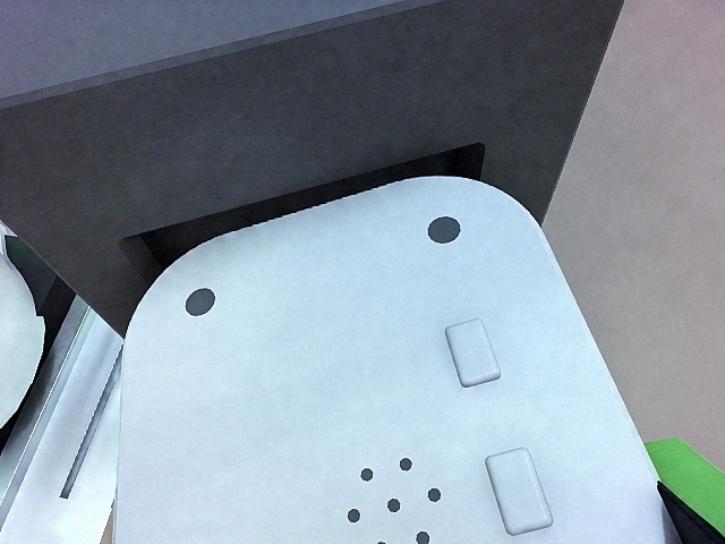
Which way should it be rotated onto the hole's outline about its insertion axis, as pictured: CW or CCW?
CW

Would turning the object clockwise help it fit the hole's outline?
Yes.

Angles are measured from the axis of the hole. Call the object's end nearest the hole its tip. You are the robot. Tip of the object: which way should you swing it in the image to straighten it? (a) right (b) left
b

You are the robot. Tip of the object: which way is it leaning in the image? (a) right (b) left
a

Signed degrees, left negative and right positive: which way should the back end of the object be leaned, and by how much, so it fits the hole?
+5°

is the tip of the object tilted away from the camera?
yes

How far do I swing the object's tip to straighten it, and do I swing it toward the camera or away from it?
6°, toward the camera

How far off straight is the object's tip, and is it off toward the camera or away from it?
6°, away from the camera

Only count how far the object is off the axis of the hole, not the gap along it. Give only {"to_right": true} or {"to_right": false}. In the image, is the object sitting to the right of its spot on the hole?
{"to_right": true}
